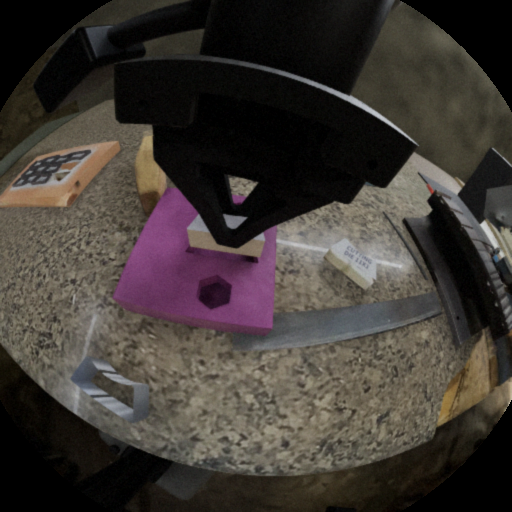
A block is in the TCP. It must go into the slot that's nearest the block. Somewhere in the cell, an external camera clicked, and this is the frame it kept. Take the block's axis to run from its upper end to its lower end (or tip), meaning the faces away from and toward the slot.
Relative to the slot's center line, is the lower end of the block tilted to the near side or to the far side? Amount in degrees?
0°
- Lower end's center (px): (227, 240)
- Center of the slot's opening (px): (224, 243)
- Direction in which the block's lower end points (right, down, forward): [-0.15, 0.56, 0.82]
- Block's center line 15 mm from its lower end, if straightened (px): (228, 225)
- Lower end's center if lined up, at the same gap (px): (224, 239)
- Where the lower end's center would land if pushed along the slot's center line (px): (227, 244)
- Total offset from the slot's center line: 2.2 mm
